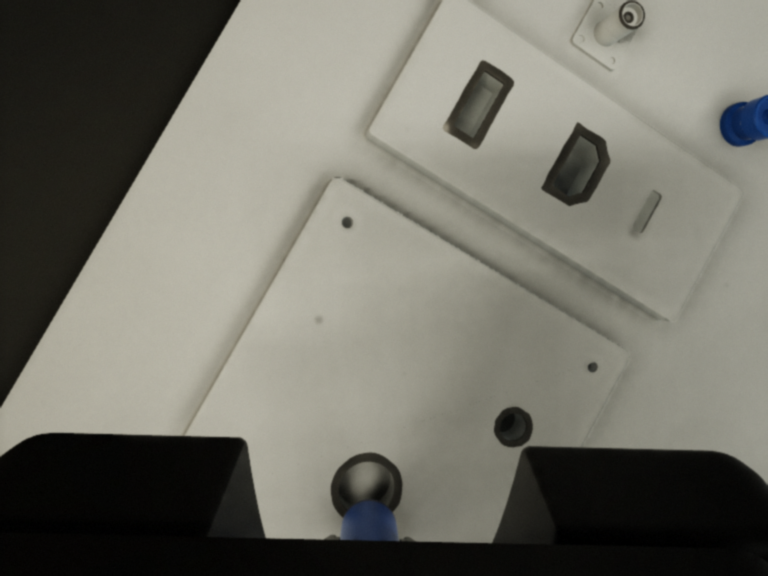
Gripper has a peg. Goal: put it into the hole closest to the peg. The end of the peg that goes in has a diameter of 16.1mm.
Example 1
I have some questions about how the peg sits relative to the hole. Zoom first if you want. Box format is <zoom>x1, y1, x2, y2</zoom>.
<zoom>260, 386, 450, 576</zoom>
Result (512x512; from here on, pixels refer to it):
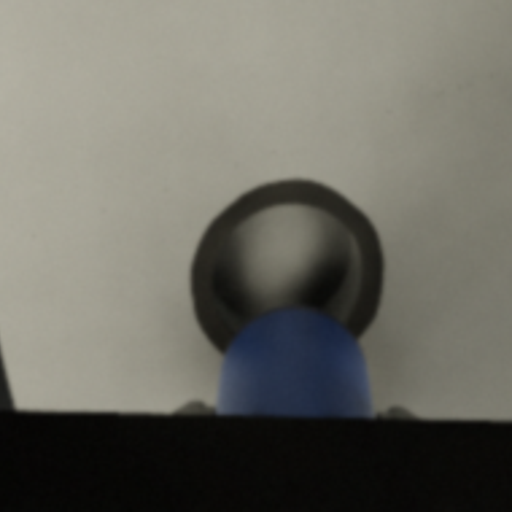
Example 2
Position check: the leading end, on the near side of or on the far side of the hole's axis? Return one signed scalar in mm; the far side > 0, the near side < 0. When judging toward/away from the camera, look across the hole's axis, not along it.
8.5
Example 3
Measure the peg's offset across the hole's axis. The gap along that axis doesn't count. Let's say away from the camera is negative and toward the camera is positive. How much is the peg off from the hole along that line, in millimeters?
-8.5 mm
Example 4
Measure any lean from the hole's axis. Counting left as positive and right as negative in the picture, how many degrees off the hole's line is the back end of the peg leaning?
6°
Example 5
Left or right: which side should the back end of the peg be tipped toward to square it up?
Right
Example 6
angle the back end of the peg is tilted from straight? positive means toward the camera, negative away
+9°
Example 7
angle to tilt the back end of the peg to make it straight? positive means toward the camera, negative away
-9°
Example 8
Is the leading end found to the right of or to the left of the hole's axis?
Left
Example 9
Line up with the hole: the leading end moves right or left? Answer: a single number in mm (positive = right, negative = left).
2.9
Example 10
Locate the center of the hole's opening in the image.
(288, 279)
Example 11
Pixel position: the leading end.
(294, 379)
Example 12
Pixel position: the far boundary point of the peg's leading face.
(317, 451)
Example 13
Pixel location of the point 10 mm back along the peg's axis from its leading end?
(293, 411)
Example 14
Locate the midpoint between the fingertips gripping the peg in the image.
(286, 443)
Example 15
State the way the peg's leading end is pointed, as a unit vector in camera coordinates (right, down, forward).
[-0.02, 0.07, 1.00]
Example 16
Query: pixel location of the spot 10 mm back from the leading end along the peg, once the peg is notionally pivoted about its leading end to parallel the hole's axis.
(308, 422)
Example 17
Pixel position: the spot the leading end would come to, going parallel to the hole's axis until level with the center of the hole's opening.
(287, 358)
